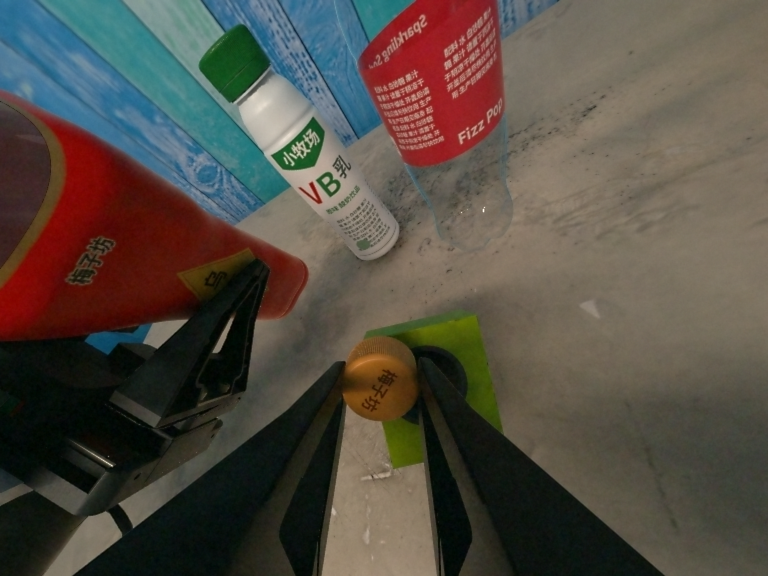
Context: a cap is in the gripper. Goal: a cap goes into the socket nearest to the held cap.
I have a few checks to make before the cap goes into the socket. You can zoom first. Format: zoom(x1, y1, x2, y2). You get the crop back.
zoom(220, 170, 520, 470)
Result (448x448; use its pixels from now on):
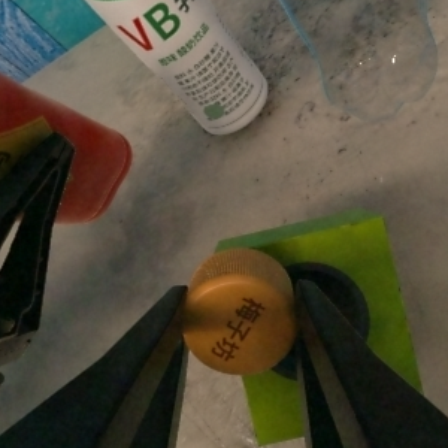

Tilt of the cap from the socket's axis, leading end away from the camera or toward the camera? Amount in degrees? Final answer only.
12.8 degrees toward

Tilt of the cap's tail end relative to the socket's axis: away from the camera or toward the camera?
away

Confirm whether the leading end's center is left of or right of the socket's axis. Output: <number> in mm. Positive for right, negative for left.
-18.6

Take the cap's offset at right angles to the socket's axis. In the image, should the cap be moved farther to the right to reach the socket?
Yes

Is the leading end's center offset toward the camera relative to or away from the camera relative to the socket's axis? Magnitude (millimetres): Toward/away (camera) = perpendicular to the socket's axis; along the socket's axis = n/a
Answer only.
15.3 mm toward

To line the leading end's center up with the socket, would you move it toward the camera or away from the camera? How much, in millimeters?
15.3 mm away

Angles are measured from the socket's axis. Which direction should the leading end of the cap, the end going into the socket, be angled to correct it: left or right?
left

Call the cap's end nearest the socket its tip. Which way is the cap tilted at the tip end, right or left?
Right
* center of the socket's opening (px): (308, 322)
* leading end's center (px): (240, 294)
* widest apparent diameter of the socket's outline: 105 px
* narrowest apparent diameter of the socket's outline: 103 px
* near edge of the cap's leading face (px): (230, 248)
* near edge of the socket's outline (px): (299, 271)
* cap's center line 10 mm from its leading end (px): (239, 316)
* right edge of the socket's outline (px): (360, 312)
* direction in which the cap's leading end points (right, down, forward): [0.02, -0.25, 0.97]
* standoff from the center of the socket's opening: 7.7 mm
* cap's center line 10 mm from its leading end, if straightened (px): (239, 308)
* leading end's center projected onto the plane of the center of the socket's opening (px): (241, 285)
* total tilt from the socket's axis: 13.1 degrees
